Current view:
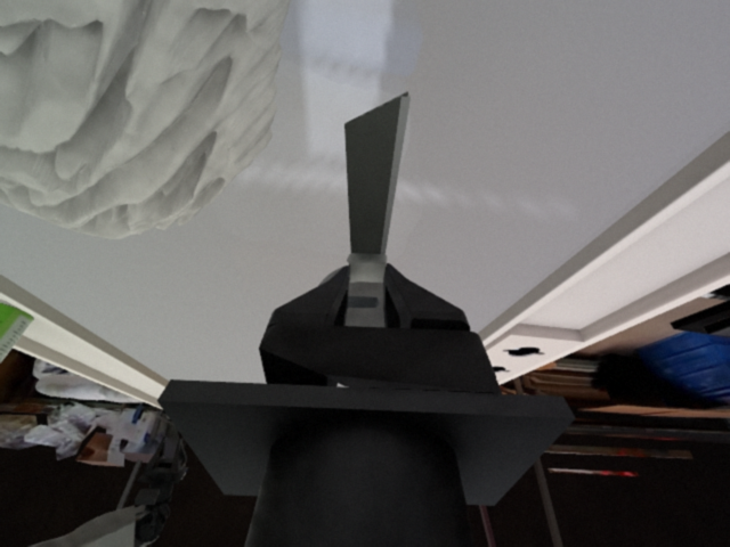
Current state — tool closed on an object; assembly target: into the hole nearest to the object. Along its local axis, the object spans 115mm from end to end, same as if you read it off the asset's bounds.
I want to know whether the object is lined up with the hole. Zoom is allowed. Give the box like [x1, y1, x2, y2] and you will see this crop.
[250, 150, 460, 360]
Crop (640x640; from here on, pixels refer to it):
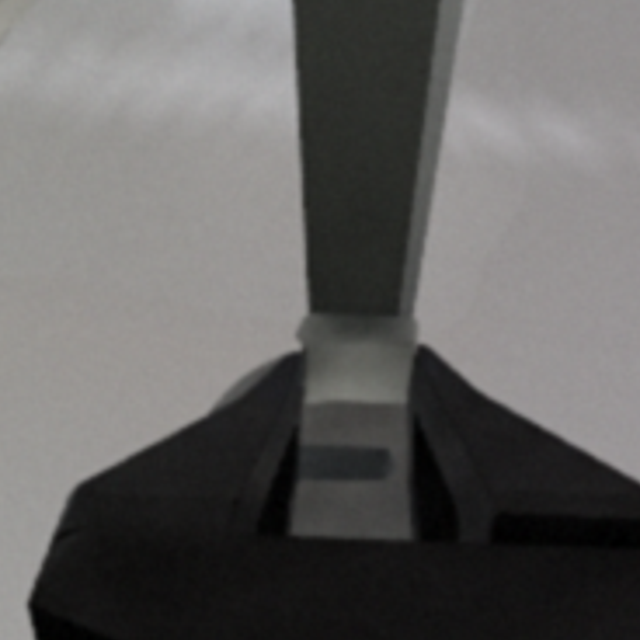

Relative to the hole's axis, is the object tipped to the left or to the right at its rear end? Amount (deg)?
0 deg

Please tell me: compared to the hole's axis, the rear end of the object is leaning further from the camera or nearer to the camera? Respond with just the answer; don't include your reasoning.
Nearer

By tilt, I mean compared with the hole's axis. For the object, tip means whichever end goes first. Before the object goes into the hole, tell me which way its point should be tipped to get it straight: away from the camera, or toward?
Toward

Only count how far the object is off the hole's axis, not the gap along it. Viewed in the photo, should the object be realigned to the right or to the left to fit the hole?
Left

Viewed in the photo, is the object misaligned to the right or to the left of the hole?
Right

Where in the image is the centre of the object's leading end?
[356, 394]

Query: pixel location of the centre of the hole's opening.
[341, 464]

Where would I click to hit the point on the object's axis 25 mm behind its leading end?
[360, 335]

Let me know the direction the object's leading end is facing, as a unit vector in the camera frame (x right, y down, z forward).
[-0.02, 0.45, 0.89]

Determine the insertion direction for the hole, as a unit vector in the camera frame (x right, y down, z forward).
[-0.03, 0.57, 0.82]

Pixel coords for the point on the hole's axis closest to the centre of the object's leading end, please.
[344, 394]

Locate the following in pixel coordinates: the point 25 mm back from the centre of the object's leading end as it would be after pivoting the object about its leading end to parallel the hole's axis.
[361, 318]

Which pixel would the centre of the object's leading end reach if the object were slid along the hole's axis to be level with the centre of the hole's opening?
[352, 464]
